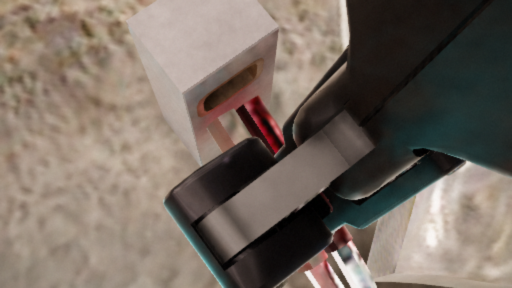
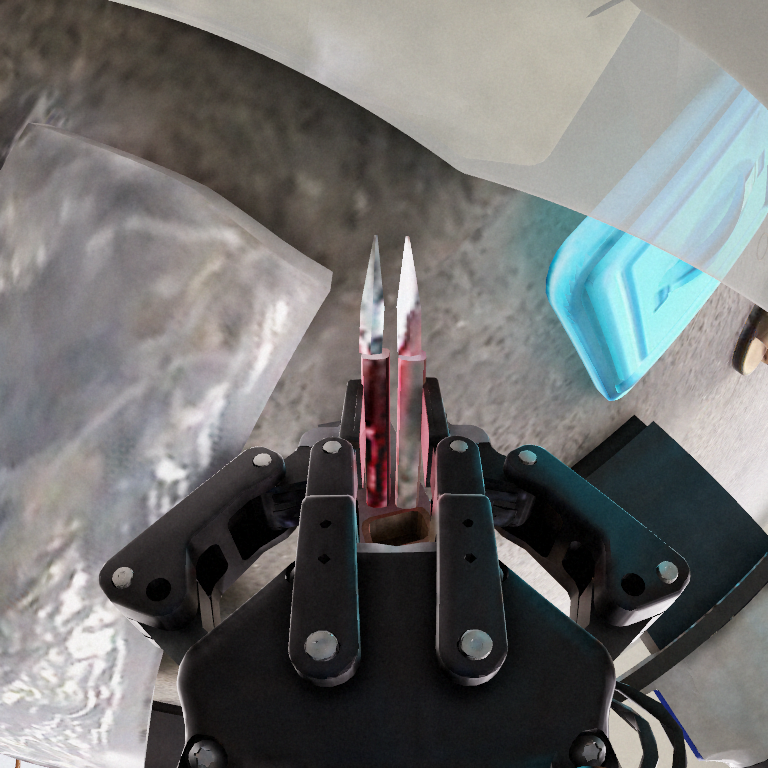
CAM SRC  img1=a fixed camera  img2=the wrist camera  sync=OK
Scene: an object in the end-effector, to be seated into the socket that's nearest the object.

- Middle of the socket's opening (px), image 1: (230, 88)
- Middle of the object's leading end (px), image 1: (232, 111)
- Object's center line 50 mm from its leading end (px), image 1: (305, 224)
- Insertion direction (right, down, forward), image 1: [-0.61, -0.76, 0.21]
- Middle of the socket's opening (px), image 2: (398, 529)
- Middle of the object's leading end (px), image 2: (392, 498)
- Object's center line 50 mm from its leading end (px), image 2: (394, 389)
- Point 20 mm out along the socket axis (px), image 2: (399, 498)
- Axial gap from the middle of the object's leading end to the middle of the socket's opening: 3.0 mm
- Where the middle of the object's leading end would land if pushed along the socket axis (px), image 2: (392, 503)
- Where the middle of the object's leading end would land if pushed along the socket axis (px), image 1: (227, 105)

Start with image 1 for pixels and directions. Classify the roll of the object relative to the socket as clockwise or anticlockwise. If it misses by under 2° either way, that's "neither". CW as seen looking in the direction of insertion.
Clockwise

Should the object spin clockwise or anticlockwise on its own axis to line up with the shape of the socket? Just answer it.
Anticlockwise

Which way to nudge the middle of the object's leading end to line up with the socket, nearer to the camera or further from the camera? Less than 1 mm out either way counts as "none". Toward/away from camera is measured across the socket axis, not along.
Nearer

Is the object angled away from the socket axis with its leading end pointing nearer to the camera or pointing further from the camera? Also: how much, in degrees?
Nearer, 10°

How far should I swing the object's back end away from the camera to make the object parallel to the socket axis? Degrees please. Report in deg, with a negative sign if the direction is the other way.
-10

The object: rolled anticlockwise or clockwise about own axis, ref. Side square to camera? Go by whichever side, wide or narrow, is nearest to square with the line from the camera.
Clockwise

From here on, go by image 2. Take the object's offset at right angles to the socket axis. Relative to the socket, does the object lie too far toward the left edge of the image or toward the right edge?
It lies too far toward the left edge.

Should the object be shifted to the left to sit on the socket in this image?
No
